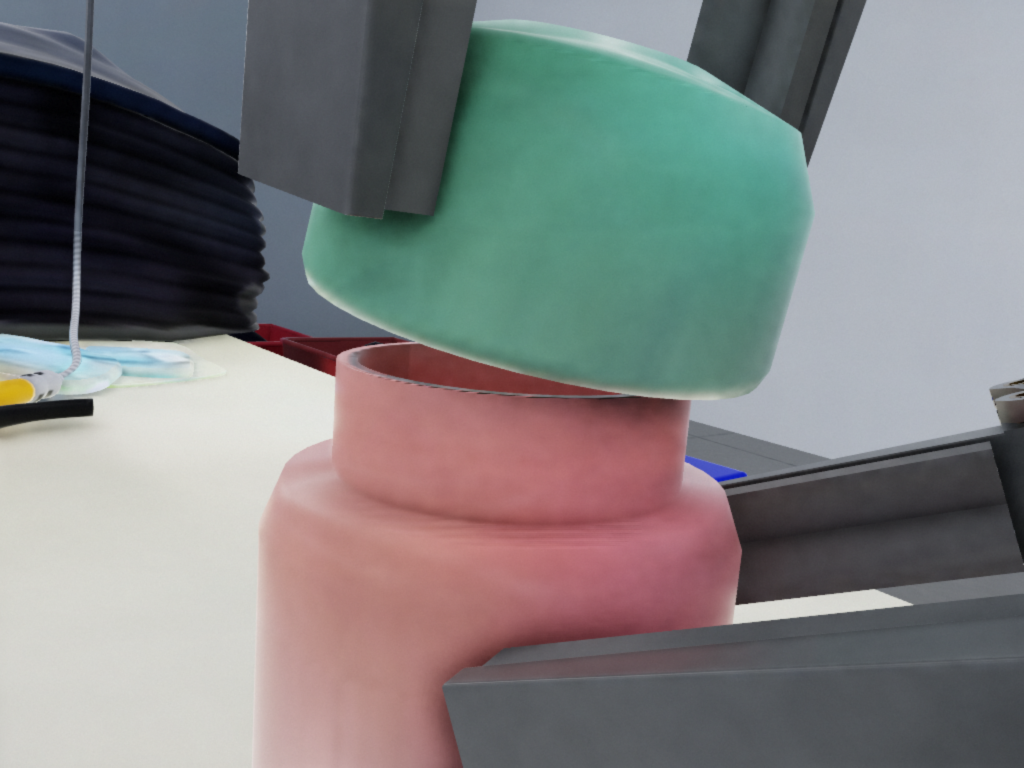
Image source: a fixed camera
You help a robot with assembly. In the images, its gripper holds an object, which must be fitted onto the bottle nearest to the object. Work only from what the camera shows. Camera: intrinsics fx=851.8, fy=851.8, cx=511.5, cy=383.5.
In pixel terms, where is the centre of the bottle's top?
(516, 365)
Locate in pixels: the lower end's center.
(537, 317)
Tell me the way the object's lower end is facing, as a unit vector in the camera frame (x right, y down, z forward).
[-0.24, 0.93, 0.27]
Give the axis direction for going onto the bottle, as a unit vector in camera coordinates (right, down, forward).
[-0.08, 0.98, 0.16]
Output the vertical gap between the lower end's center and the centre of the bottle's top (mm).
8.0
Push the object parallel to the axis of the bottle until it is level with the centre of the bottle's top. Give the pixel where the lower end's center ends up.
(533, 368)
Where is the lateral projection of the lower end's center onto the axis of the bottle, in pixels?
(520, 315)
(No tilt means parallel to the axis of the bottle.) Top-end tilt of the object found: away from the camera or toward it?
The top end is tilted 6° toward the camera.
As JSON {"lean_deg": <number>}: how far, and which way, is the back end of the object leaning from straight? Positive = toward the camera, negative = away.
{"lean_deg": 6}
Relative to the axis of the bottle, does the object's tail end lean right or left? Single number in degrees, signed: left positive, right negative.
-10
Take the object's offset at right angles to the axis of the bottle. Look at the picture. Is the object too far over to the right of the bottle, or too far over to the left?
right
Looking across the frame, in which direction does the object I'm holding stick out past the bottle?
To the right.
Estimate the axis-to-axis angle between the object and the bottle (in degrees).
11
